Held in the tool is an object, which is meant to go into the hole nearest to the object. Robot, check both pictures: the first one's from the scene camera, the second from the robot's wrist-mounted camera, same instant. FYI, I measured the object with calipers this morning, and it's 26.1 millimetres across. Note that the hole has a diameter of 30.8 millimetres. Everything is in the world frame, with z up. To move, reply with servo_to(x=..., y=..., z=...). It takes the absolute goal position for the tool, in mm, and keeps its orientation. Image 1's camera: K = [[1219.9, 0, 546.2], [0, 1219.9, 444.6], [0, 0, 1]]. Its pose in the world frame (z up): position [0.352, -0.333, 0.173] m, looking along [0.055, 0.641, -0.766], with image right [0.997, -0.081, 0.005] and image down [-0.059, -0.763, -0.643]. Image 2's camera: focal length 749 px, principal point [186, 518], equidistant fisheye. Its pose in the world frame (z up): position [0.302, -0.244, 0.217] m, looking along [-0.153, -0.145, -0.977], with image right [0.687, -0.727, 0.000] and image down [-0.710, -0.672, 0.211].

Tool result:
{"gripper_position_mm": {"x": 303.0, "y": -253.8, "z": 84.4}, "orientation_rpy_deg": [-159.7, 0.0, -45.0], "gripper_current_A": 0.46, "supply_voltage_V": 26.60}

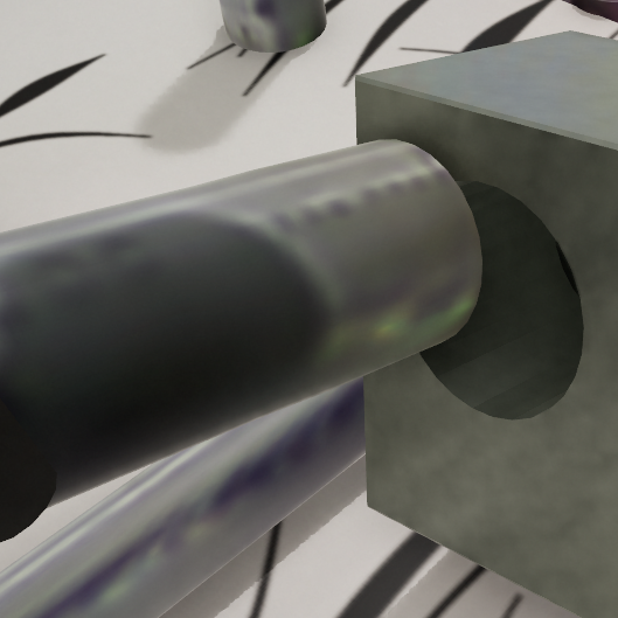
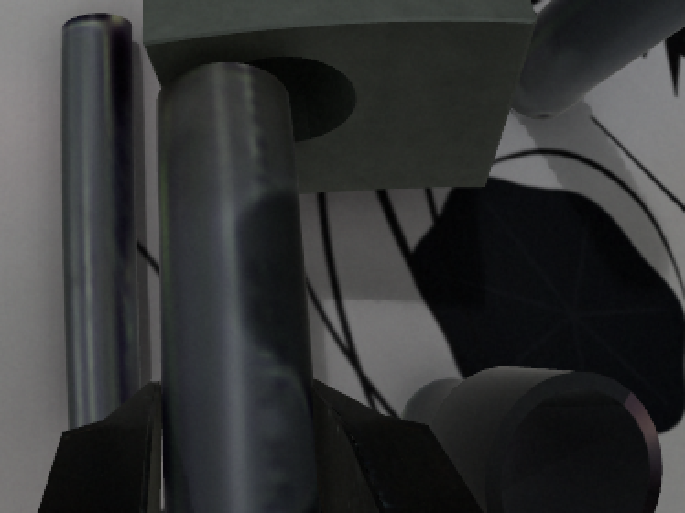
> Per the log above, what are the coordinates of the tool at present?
{"x": 303.0, "y": -253.8, "z": 84.4}

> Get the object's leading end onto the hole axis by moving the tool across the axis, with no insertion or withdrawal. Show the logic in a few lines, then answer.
Now at {"x": 303.0, "y": -253.8, "z": 84.4}
Move by {"x": 7.8, "y": -9.3, "z": -3.2}
x: 303.0 + 7.8 = 310.8
y: -253.8 - 9.3 = -263.1
z: 84.4 - 3.2 = 81.2
Final answer: servo_to(x=310.8, y=-263.1, z=81.2)
